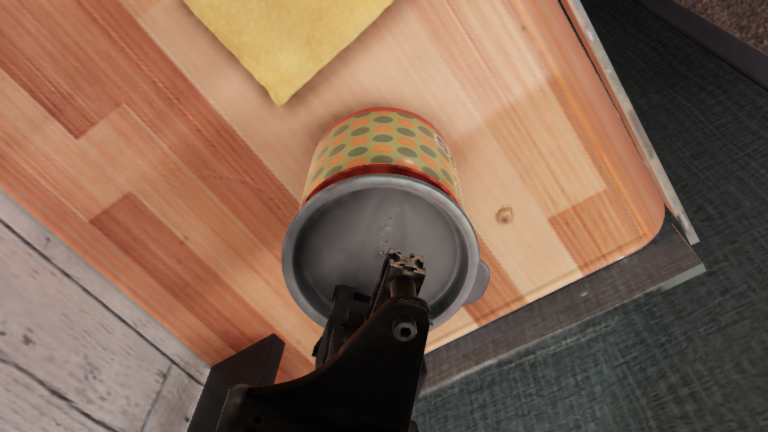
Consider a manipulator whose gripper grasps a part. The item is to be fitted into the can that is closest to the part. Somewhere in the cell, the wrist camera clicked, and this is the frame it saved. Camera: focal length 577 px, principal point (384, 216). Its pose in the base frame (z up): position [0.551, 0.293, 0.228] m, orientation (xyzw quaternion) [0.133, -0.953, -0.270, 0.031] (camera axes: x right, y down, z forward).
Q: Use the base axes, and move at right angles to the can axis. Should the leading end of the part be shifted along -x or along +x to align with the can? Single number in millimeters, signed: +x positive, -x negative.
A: -0.8
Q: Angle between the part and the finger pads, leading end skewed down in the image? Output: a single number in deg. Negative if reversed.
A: -4
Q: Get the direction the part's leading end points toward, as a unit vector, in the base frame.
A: [0.01, 0.06, -1.00]
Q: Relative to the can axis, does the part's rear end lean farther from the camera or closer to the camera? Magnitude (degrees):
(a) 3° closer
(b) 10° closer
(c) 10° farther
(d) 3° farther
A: a
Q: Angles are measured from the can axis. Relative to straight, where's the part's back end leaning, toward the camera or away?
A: It's leaning toward the camera.
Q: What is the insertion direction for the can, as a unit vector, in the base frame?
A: [0.00, 0.00, -1.00]
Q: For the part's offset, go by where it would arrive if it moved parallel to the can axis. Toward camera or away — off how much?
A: 2.9 mm toward the camera.
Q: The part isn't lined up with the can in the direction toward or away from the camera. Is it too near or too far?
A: Too near
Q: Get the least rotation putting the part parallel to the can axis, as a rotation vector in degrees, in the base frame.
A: [-4, 1, 0]
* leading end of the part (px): (380, 255)
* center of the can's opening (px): (381, 241)
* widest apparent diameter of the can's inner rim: 168 px
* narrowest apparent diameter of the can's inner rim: 138 px
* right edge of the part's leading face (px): (461, 257)
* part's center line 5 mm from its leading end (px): (380, 263)
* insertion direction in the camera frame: [0.01, -0.52, 0.85]
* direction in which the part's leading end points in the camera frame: [-0.01, -0.47, 0.88]
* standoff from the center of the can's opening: 12.8 mm
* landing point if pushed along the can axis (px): (381, 235)
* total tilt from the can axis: 4°
